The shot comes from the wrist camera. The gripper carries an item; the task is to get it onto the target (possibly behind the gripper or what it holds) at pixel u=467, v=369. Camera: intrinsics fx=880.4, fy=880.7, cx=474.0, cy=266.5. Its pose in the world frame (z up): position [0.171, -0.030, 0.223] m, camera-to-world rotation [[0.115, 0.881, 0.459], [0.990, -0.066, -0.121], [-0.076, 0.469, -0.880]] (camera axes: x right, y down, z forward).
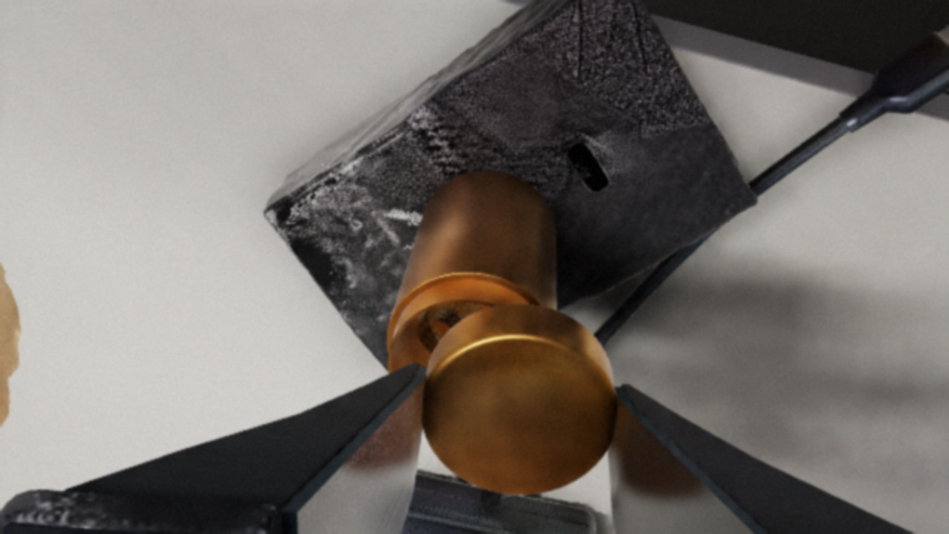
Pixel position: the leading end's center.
[519, 385]
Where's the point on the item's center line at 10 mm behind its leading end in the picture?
[518, 418]
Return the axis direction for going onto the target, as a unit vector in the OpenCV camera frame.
[0.08, -0.47, 0.88]
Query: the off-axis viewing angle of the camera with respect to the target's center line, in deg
35
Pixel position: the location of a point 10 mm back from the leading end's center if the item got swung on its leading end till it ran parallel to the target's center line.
[517, 420]
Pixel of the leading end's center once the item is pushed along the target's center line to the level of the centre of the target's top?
[520, 363]
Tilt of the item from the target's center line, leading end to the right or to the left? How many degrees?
1 degree left
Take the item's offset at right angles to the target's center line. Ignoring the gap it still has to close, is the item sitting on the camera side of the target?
Yes
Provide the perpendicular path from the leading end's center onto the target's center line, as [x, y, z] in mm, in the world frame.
[0.8, -9.9, 0.0]
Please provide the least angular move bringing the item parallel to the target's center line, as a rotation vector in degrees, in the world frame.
[1, 3, 0]
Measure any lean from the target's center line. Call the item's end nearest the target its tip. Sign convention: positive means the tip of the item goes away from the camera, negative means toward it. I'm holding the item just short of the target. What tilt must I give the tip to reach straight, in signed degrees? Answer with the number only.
-3
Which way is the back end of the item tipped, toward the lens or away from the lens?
Toward the lens
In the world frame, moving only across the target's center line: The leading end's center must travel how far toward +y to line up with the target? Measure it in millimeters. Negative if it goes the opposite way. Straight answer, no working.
-9.9
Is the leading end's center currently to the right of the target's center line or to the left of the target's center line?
right
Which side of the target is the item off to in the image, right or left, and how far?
Right, 9.6 mm
